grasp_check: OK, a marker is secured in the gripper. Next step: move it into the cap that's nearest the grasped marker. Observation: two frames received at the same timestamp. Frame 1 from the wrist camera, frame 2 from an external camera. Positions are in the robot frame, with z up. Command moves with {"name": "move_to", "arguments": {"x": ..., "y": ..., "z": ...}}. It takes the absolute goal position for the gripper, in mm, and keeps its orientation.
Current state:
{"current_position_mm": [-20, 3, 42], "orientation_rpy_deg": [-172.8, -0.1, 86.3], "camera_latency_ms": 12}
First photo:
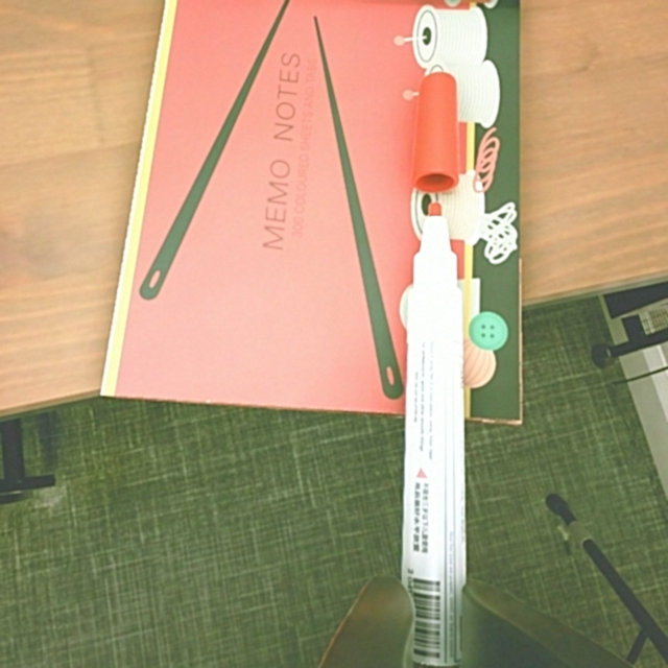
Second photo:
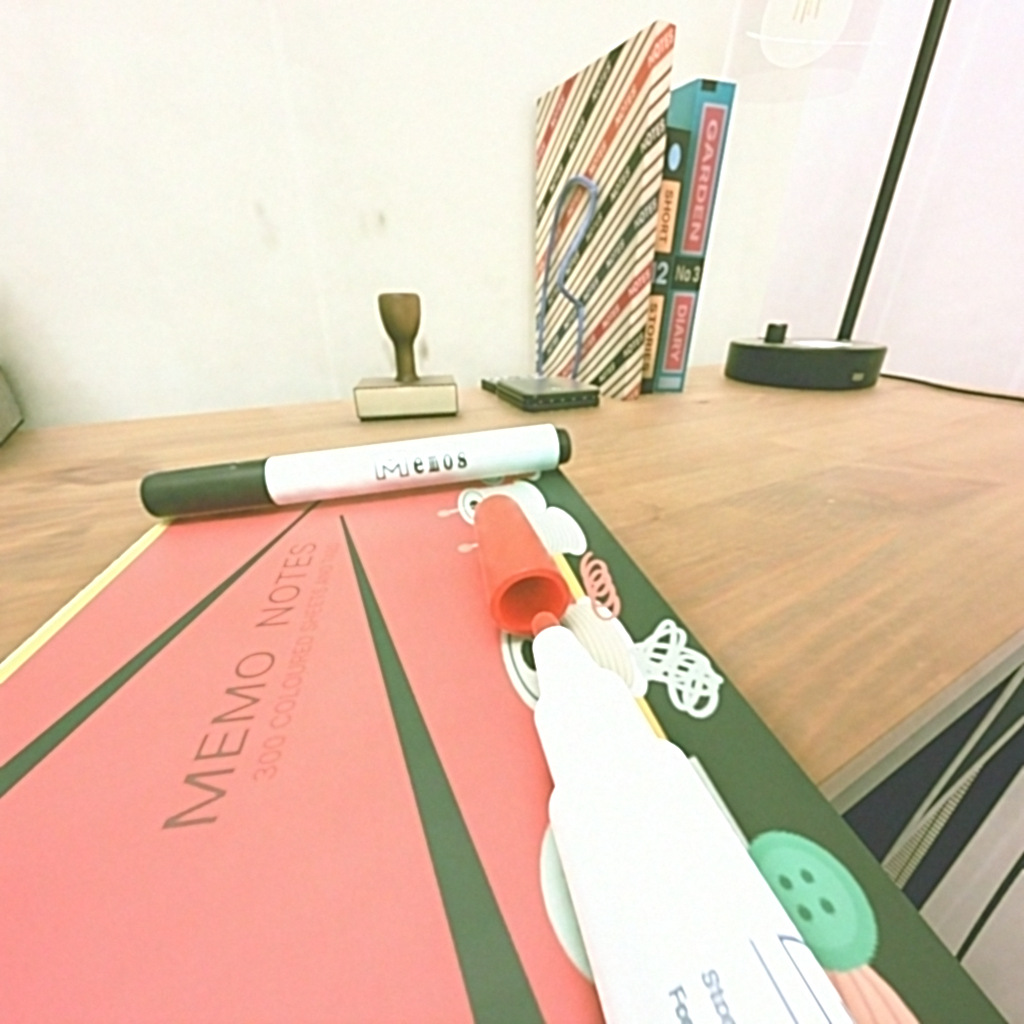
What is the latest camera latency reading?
12 ms
